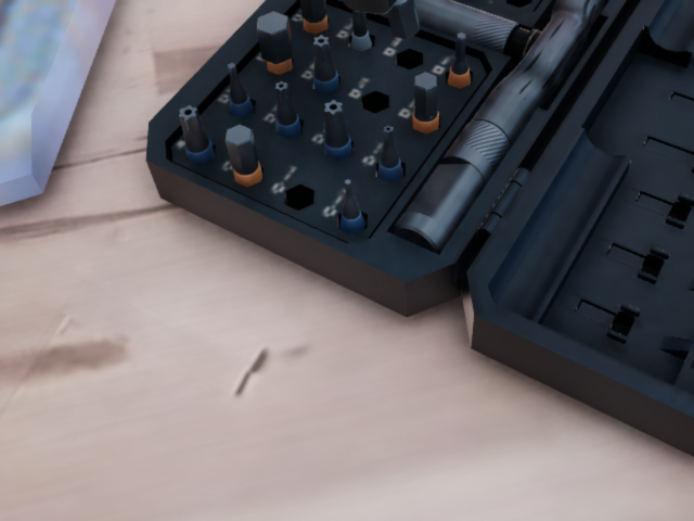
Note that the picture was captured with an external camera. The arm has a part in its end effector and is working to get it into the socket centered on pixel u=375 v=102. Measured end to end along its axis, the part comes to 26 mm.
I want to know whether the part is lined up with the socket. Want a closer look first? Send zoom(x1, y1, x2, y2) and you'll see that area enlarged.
zoom(300, 0, 480, 180)
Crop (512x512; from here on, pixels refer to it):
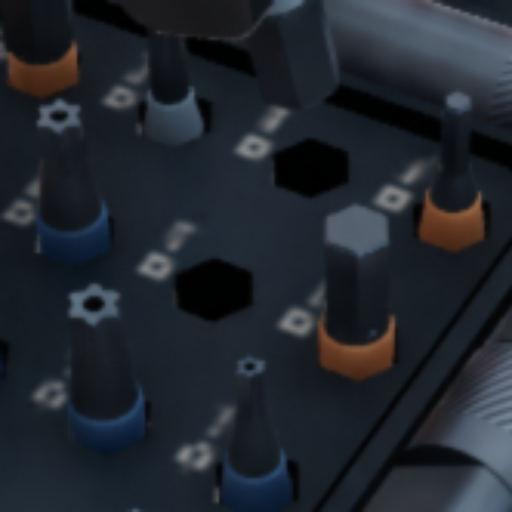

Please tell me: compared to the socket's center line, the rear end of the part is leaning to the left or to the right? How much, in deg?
left, 11°

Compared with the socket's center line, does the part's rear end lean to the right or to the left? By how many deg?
left, 11°

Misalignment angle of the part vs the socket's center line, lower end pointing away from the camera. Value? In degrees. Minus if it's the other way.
-4

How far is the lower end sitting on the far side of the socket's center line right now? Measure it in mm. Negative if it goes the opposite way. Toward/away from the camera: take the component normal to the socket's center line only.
+1.4
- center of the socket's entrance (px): (213,290)
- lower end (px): (302,87)
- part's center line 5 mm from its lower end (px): (289,39)
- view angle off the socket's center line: 45°
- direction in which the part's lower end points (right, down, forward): [0.26, 0.61, 0.75]
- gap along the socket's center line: 22.0 mm
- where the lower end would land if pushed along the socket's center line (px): (306,274)
